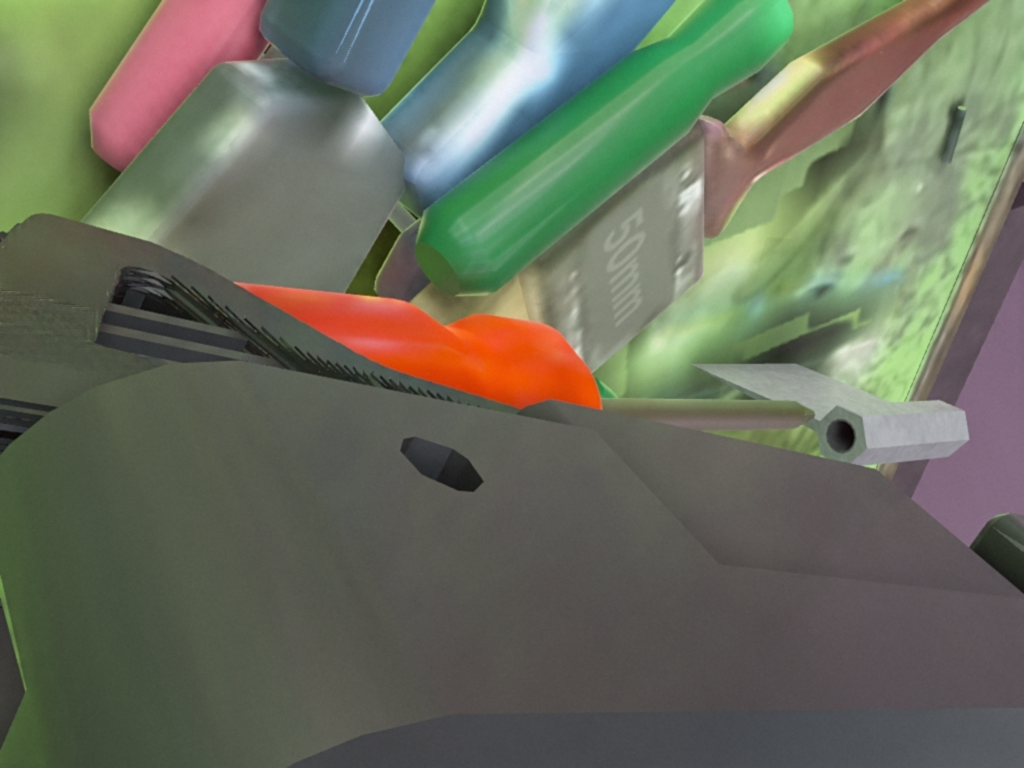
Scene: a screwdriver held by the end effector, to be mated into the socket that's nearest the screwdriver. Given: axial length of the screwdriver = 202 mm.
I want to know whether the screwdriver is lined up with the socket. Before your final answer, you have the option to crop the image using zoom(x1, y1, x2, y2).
zoom(740, 310, 910, 480)
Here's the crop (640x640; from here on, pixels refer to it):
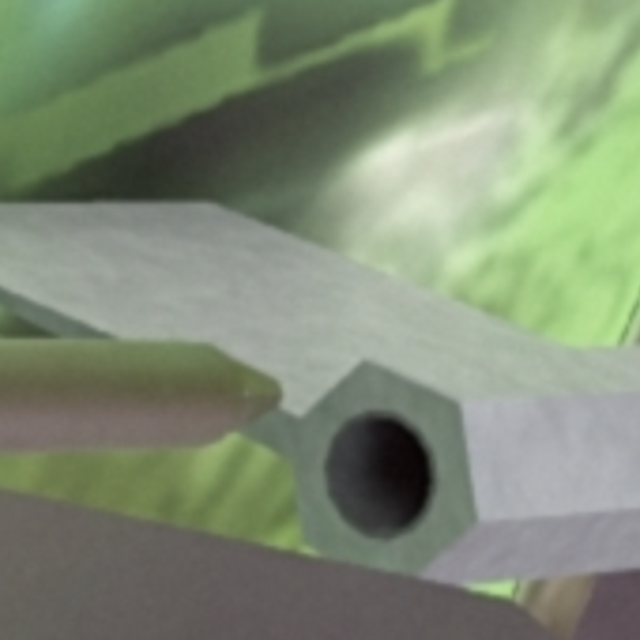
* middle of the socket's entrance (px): (380, 474)
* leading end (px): (268, 394)
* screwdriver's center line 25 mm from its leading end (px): (58, 396)
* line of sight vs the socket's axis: 33.0°
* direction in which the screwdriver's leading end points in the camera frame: [0.64, 0.01, 0.77]
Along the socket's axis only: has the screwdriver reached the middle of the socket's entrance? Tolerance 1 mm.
no
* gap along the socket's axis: 11 mm
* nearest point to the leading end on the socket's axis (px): (271, 482)
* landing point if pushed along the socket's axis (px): (377, 388)
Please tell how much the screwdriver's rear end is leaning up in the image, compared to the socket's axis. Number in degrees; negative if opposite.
0.8
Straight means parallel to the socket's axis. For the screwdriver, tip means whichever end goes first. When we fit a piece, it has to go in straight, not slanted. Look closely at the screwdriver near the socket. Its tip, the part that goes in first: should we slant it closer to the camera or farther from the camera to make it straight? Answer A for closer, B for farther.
A
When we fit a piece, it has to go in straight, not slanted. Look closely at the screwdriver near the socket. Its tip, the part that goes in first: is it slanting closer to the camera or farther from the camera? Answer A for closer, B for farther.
B
